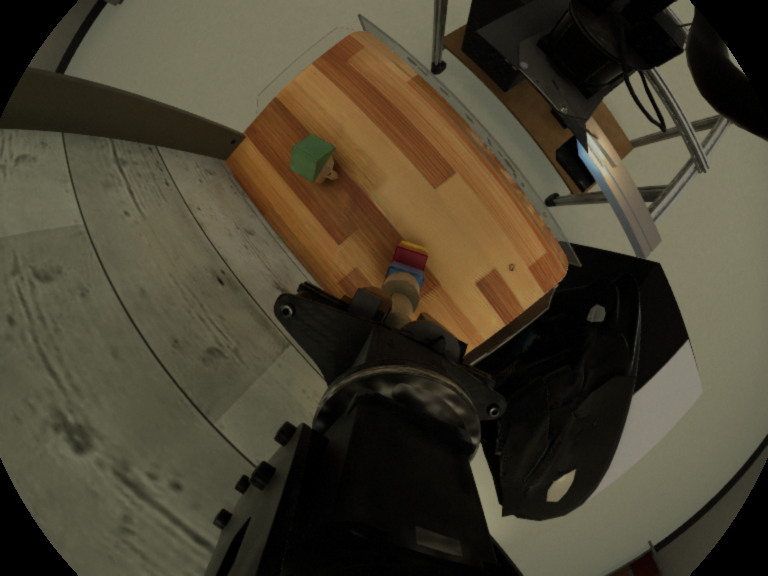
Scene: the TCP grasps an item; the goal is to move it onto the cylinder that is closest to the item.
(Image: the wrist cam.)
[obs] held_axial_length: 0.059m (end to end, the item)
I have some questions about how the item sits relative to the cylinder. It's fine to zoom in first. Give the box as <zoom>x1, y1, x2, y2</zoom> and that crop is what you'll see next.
<zoom>350, 250, 450, 350</zoom>
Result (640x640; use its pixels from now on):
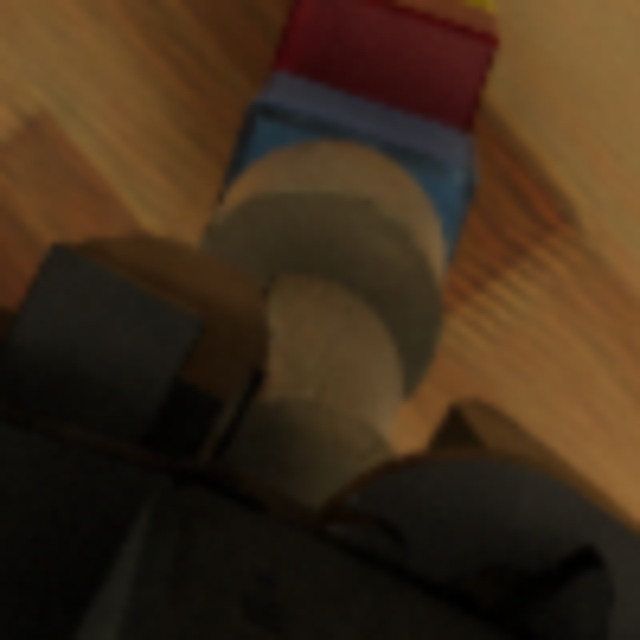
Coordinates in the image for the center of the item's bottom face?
[289, 384]
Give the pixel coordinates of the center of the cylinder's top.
[309, 316]
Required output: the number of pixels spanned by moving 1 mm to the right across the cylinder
9.1
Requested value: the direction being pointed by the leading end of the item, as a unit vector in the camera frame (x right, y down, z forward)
[0.04, -0.14, 0.99]
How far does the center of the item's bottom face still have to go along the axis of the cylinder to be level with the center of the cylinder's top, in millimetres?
Hard to tell at this size: probably 0 to 11 mm. A closer look would settle it.
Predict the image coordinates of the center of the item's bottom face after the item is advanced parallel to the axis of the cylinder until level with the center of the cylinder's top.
[292, 374]
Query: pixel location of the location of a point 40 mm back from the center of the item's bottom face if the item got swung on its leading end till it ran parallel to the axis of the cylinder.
[251, 520]
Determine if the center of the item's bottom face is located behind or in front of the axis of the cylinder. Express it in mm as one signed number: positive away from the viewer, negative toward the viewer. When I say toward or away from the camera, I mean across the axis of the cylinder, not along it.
7
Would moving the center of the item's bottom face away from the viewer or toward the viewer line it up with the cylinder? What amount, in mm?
Toward, 7 mm
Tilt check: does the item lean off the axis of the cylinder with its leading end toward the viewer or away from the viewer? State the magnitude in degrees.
Away, 6 degrees
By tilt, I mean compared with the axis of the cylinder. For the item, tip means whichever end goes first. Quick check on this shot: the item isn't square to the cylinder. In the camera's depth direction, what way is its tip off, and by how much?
Away from the camera, 6°
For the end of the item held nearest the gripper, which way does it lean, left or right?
right
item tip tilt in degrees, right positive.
-3
